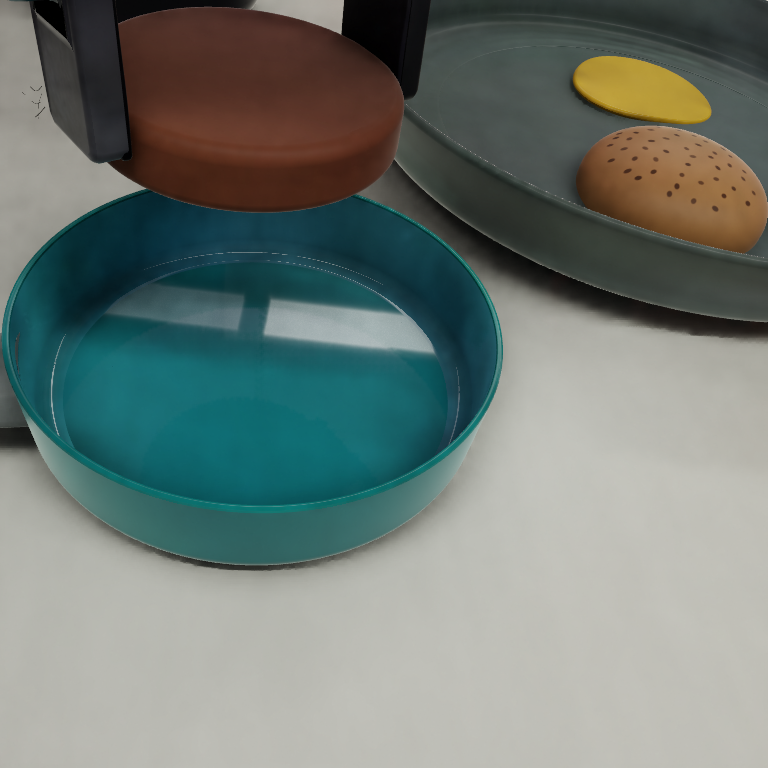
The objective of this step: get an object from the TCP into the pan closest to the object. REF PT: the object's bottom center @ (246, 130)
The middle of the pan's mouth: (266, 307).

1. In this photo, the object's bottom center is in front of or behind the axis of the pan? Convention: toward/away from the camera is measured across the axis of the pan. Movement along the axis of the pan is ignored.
behind
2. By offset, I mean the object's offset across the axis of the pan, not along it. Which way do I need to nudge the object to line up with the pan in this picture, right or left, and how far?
Right, 5.4 mm
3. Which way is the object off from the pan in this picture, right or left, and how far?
Left, 5.4 mm
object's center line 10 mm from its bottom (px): (247, 85)
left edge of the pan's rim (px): (13, 296)
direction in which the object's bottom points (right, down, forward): [-0.15, 0.68, 0.72]
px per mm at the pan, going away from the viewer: 2.8
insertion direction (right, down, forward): [-0.14, 0.68, 0.72]
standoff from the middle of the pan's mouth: 35.2 mm
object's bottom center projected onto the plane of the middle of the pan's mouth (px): (245, 261)
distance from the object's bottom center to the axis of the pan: 18.1 mm
